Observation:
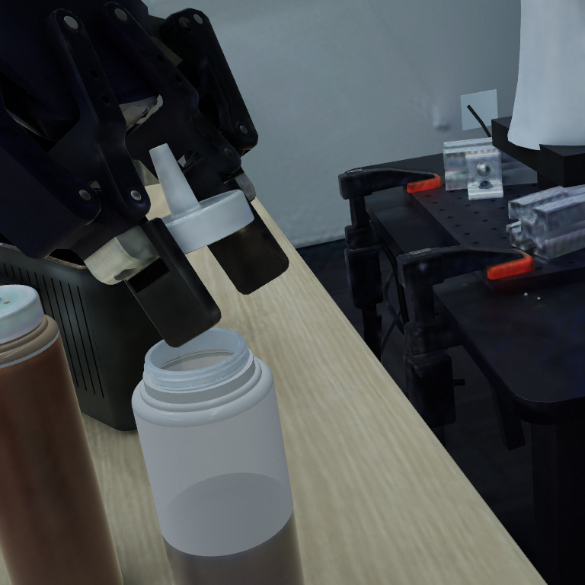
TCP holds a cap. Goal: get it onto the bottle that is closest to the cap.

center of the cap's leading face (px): [199, 241]
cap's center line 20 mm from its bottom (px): [174, 185]
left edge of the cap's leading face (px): [142, 265]
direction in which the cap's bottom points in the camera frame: [0.37, 0.91, 0.20]
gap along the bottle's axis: 33.5 mm
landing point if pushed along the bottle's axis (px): [215, 332]
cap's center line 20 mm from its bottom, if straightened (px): [188, 183]
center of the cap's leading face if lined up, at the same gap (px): [176, 255]
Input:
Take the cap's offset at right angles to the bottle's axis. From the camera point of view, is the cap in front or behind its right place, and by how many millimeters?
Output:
Behind, 10.3 mm
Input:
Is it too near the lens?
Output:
No
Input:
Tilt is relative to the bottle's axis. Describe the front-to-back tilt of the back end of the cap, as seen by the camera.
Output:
Leaning away from the camera
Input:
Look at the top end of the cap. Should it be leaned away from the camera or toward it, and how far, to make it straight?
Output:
Toward the camera, 11.6 degrees
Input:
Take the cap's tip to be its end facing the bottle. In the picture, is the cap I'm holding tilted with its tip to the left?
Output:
No
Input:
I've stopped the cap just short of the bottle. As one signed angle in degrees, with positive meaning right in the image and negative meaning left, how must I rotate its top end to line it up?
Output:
12.6°
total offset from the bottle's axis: 13.0 mm
